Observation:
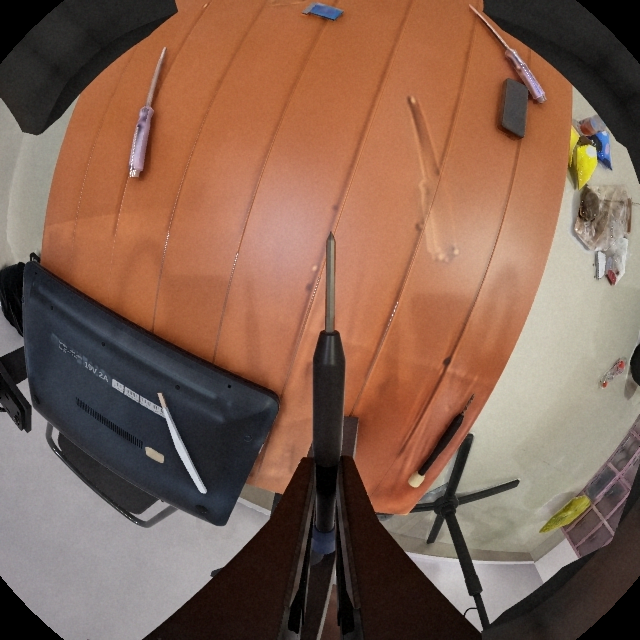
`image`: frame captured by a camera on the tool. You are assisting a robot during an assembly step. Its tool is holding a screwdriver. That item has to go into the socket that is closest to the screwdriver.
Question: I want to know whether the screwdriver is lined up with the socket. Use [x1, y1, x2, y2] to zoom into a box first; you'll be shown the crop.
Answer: [260, 490, 360, 590]
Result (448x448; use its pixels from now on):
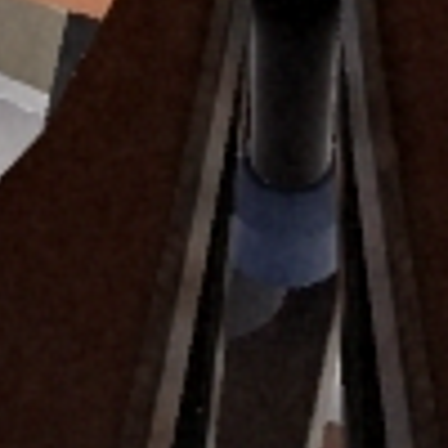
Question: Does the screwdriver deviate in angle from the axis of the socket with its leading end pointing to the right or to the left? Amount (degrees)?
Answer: Left, 0.3°
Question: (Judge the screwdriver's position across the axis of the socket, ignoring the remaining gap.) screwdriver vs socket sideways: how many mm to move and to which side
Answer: 7.5 mm, left
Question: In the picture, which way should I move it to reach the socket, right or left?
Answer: left
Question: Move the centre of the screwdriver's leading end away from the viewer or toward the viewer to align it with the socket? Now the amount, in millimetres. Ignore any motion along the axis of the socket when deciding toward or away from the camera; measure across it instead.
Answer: Toward, 2.2 mm
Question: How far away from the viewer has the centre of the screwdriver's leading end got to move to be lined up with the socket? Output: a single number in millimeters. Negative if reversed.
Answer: -2.2
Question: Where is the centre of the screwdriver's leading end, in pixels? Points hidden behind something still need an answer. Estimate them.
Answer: (287, 246)
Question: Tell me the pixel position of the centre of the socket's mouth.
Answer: (216, 282)
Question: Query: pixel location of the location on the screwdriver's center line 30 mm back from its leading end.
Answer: (292, 93)
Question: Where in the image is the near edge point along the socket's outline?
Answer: (216, 340)
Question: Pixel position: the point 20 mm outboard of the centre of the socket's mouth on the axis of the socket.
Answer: (210, 196)
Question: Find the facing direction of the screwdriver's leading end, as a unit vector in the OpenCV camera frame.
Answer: [-0.01, 0.97, 0.26]
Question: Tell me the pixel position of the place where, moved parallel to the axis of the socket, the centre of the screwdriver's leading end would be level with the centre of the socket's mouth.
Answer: (286, 265)
